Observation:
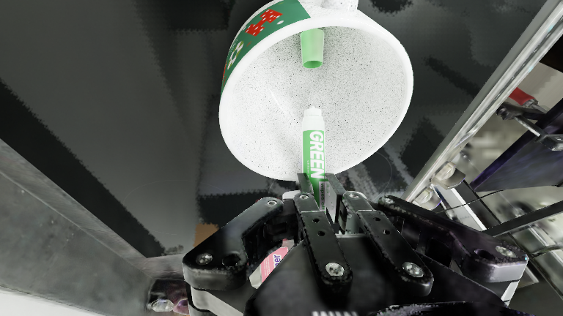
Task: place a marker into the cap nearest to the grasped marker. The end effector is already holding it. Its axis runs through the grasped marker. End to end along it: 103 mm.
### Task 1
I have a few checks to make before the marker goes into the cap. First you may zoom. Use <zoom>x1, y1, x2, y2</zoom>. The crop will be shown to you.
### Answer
<zoom>240, 20, 400, 180</zoom>
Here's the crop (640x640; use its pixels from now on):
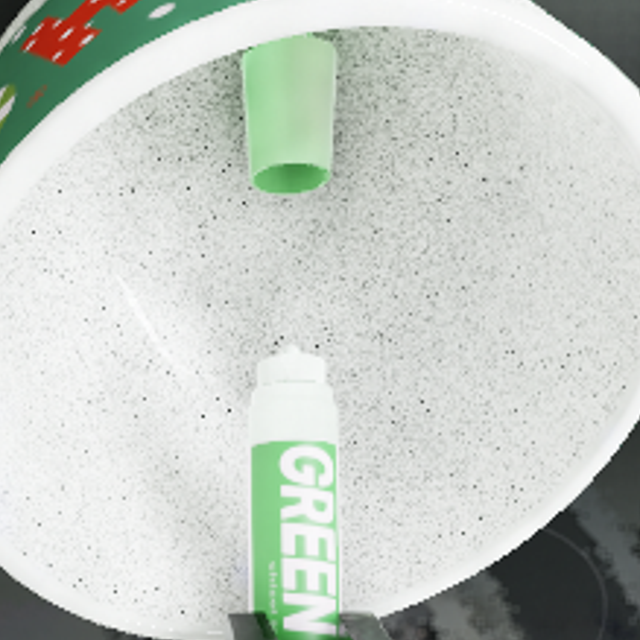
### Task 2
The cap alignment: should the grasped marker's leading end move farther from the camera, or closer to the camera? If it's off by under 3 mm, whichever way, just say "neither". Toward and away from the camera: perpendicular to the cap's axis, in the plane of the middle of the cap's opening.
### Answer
closer
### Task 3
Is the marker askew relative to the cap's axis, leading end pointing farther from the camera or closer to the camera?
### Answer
farther
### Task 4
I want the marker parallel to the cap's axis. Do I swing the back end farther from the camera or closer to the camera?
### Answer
farther
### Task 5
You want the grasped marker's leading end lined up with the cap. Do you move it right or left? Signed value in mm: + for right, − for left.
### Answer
-0.1
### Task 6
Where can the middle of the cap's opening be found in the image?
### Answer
(289, 179)
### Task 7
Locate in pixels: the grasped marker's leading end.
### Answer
(290, 345)
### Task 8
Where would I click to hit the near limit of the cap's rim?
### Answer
(289, 163)
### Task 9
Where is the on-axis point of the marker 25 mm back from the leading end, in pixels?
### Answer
(292, 468)
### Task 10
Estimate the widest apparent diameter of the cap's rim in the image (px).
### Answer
74
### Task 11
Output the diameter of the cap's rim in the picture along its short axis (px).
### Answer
30
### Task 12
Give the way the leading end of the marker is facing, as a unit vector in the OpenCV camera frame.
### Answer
[0.00, -1.00, 0.08]
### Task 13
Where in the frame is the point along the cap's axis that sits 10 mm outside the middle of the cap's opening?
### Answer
(289, 229)
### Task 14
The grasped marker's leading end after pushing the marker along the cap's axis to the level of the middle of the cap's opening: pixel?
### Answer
(290, 188)
